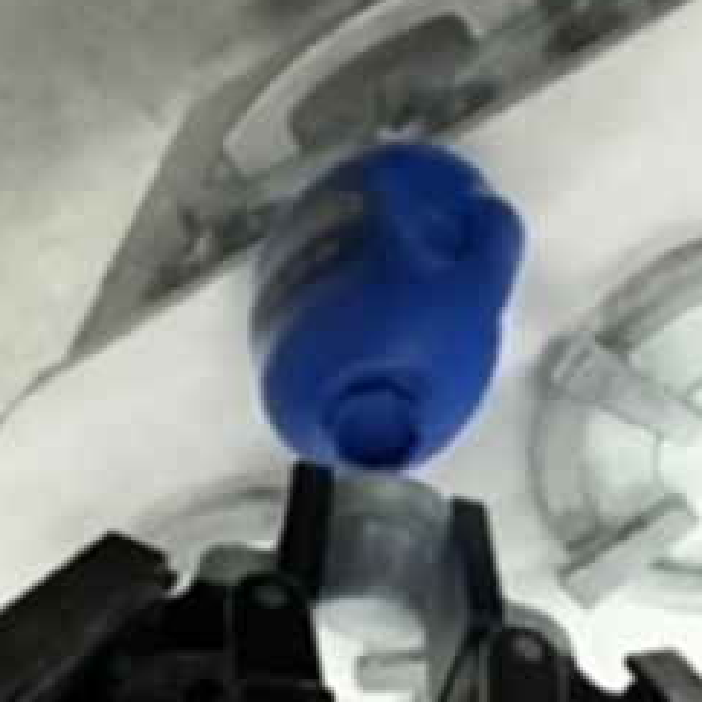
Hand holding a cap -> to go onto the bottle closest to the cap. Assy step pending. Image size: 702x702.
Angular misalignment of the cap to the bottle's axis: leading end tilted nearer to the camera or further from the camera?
Nearer
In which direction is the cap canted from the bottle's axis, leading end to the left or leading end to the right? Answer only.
Right
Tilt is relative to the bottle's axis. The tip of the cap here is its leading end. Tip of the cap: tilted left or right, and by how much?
Right by 8°
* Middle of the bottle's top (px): (377, 435)
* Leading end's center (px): (382, 505)
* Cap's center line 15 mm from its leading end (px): (373, 578)
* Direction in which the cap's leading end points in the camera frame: [0.09, -0.89, 0.45]
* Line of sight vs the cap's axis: 59°
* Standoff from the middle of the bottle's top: 26.6 mm
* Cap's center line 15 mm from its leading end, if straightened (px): (384, 551)
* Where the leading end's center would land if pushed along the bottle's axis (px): (379, 435)
